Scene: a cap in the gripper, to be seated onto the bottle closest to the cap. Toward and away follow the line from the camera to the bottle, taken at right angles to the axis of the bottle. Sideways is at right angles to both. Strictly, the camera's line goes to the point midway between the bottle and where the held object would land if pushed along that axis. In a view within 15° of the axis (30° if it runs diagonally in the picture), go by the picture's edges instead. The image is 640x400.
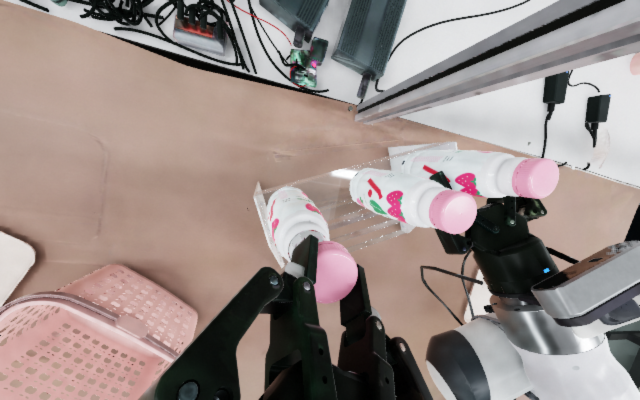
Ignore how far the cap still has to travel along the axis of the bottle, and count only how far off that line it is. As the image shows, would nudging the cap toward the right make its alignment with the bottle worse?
Yes

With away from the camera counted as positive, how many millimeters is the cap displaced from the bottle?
3.4 mm
